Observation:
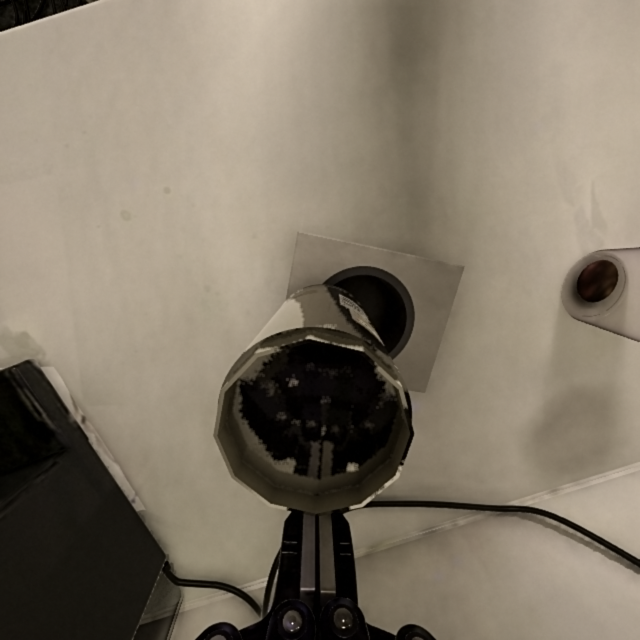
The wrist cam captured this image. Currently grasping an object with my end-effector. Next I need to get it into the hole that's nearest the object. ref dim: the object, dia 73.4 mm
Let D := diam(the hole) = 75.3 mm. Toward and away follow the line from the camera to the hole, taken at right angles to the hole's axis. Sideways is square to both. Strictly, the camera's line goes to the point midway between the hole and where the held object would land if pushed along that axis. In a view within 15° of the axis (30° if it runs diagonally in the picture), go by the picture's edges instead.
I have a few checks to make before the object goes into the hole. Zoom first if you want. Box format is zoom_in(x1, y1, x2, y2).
zoom_in(160, 190, 490, 520)
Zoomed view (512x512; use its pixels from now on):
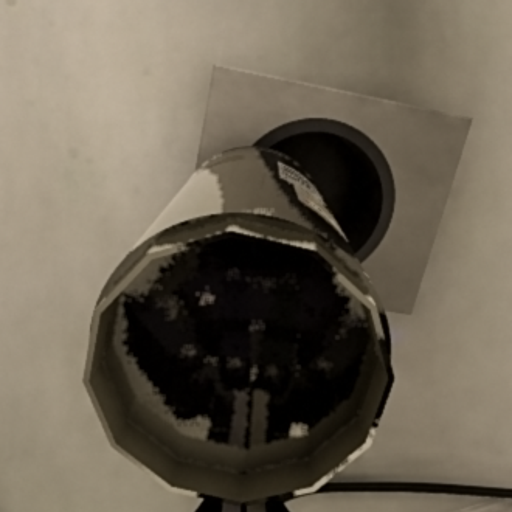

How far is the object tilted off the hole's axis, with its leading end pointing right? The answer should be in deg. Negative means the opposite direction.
5

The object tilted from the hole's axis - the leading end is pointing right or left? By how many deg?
5° right

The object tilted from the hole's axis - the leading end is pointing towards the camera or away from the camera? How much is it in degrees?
3° away

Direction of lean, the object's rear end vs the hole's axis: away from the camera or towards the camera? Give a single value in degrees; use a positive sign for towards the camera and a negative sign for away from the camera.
3
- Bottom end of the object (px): (250, 218)
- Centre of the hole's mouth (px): (312, 203)
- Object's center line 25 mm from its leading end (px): (249, 233)
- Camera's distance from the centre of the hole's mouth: 23.7 cm
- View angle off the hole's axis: 19°
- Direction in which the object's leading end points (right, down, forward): [0.03, -0.24, 0.97]
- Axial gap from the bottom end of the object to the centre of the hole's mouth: 6.6 mm
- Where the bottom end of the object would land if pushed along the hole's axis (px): (249, 215)
